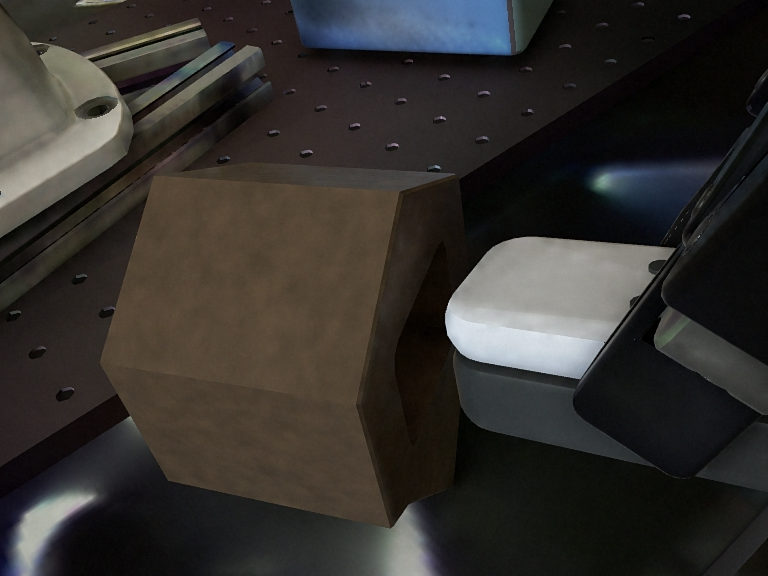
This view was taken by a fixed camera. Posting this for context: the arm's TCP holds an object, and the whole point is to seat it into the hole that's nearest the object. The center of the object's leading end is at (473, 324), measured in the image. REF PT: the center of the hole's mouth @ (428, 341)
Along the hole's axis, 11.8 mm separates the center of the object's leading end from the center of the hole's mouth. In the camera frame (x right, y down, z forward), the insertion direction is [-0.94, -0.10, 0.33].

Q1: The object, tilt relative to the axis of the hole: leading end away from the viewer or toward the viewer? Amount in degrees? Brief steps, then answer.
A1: If it were straight, the object would be seen about 77° from end-on
It's seen about 66° from end-on
Its tail end leans 77 - 66 = 11° toward the viewer, so its leading end points away from the viewer
=> 11 degrees away
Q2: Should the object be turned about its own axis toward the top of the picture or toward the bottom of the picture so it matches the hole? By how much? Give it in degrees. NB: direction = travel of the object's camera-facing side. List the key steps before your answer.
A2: Across its leading end, its midline runs from (464, 271) to (481, 373)
Matched to the hole, that would run from (460, 277) to (485, 367)
So it's rolled about 9° toward the top of the picture
=> 9 degrees down
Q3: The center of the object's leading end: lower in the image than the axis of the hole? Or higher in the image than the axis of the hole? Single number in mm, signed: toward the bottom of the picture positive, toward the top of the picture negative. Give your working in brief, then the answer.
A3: Leading end at (473, 324), hole at (428, 341)
Gap along the axis ≈ 11.8 mm
Pushed straight in, it lands at (418, 318)
Its miss has a component of 21.8 px toward the top of the picture
Scale that way ≈ 4.69 px/mm
Offset = 21.8 / 4.69 = 4.6 mm
=> -4.6
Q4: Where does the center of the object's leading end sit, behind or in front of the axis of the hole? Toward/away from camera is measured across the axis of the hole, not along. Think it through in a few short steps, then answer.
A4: Leading end at (473, 324), hole at (428, 341)
Gap along the axis ≈ 11.8 mm
Pushed straight in, it lands at (418, 318)
Its miss has a component of 12.6 px toward the viewer
Scale that way ≈ 1.32 px/mm
Offset = 12.6 / 1.32 = 9.5 mm
=> In front
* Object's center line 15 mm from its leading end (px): (544, 335)
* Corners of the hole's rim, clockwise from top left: (443, 232), (456, 329), (412, 453), (391, 356)
